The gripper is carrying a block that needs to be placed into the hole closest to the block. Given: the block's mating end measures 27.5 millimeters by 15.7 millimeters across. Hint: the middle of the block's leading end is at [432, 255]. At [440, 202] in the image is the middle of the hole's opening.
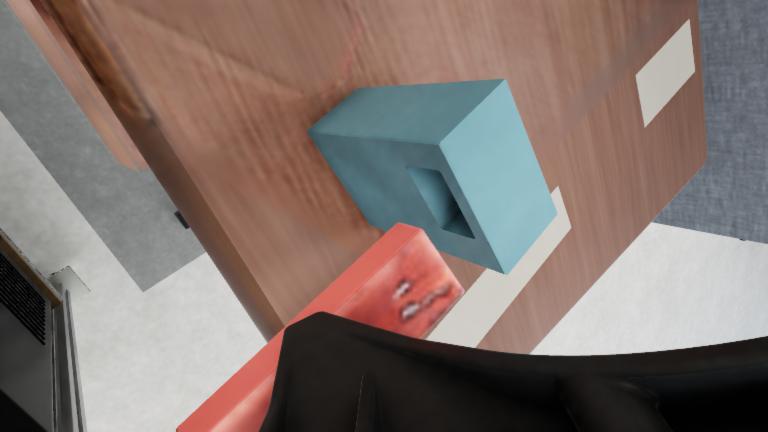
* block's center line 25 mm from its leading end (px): [376, 311]
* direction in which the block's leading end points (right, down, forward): [0.71, -0.65, 0.27]
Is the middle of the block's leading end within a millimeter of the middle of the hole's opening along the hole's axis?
no
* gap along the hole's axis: 13.2 mm
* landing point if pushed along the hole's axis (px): [458, 227]
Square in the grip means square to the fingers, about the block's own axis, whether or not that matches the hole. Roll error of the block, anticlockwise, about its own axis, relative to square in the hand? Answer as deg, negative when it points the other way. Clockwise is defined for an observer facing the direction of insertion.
10.9
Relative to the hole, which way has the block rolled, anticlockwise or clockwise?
anticlockwise
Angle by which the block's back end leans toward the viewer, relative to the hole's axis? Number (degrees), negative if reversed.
-3.2
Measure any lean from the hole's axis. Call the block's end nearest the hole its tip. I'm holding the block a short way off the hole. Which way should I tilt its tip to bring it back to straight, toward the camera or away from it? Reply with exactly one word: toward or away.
away
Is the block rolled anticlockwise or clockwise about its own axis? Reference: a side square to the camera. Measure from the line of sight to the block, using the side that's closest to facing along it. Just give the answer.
clockwise
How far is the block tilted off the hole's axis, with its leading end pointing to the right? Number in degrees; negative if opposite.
2.6
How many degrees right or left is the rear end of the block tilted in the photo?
2.6° left.
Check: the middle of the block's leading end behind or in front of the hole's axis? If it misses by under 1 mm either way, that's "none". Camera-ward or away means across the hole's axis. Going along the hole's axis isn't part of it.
behind
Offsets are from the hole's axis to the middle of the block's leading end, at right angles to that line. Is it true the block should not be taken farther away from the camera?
Yes
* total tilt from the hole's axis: 4.1°
